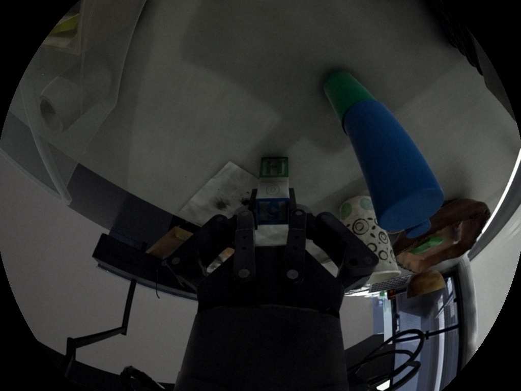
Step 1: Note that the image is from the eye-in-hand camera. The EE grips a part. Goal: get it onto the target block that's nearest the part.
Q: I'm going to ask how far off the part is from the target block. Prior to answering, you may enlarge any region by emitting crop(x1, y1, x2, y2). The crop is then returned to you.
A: crop(230, 150, 330, 250)
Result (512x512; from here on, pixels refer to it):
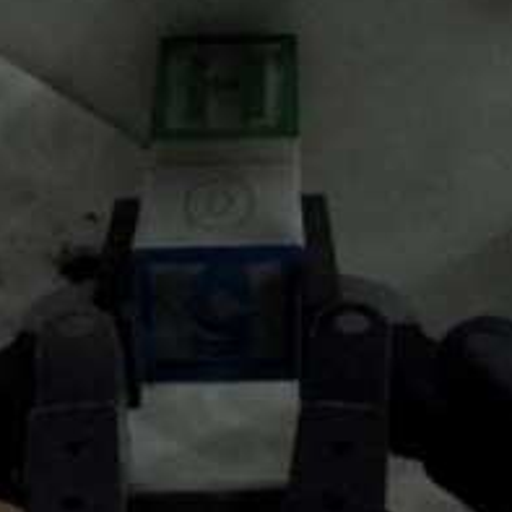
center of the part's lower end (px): [224, 231]
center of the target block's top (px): [227, 190]
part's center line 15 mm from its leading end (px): [222, 274]
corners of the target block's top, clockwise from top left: [147, 141], [300, 139], [299, 234], [164, 234]
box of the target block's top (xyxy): [147, 139, 300, 234]
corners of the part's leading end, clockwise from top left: [145, 167], [296, 164], [296, 291], [157, 293]
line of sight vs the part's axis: 32°
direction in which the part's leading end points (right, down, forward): [0.08, -0.53, 0.85]
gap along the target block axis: 8.0 mm
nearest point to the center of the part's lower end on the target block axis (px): [226, 221]
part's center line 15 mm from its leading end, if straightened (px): [220, 295]
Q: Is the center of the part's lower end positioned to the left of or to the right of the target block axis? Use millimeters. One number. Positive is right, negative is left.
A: -0.3
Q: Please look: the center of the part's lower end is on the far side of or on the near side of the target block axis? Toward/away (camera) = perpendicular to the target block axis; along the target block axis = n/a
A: far side
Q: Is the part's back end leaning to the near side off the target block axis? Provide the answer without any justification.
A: yes
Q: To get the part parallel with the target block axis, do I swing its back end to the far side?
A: yes
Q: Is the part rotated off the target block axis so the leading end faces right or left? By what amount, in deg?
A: left, 1°
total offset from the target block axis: 3.4 mm
